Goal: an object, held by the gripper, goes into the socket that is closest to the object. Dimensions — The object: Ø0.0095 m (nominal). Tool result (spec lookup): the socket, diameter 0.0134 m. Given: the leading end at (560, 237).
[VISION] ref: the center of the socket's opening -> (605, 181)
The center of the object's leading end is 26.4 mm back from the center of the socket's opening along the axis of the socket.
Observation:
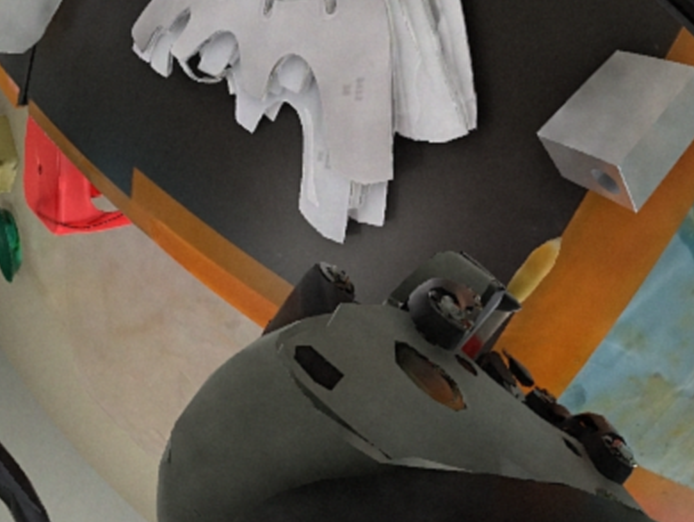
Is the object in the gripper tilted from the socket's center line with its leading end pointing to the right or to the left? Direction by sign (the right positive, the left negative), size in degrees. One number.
-1

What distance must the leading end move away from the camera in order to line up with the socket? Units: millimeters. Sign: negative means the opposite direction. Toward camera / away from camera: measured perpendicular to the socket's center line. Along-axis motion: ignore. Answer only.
-7.1

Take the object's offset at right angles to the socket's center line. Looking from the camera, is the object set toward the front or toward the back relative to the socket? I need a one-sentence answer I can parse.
It is set toward the back.
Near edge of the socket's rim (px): (610, 176)
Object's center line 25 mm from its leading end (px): (519, 287)
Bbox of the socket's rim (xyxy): [591, 169, 620, 194]
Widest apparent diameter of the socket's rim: 36 px
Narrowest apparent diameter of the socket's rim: 13 px
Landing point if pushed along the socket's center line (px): (602, 187)
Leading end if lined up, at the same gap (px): (562, 233)
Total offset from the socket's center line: 7.1 mm
